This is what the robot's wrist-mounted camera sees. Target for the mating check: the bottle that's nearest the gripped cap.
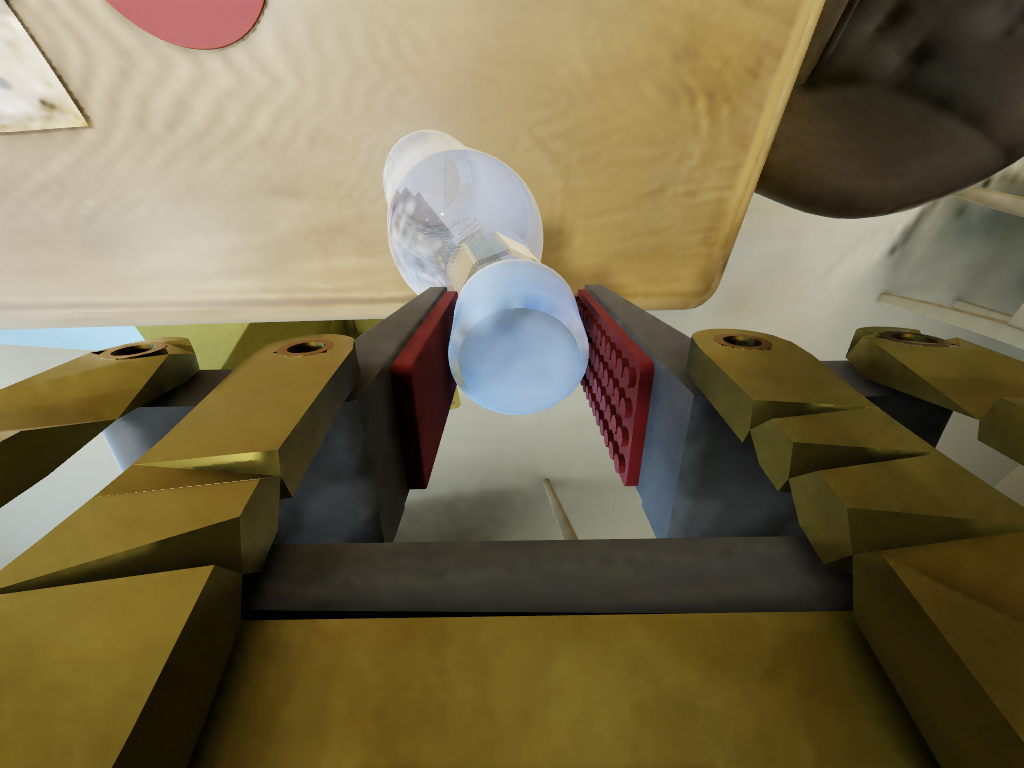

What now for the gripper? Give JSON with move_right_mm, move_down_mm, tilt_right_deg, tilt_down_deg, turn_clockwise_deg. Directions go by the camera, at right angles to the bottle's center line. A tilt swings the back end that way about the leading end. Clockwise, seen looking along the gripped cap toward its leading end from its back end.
{"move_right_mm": -0.1, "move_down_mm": -1.8, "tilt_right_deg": 13, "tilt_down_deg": -1, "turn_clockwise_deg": 0}
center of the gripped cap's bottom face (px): (515, 318)
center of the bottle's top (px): (505, 296)
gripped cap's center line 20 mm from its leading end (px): (518, 358)
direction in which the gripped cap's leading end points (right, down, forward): [-0.02, -0.58, 0.81]
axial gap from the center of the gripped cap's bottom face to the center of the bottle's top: 10.2 mm
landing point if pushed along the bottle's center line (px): (506, 302)
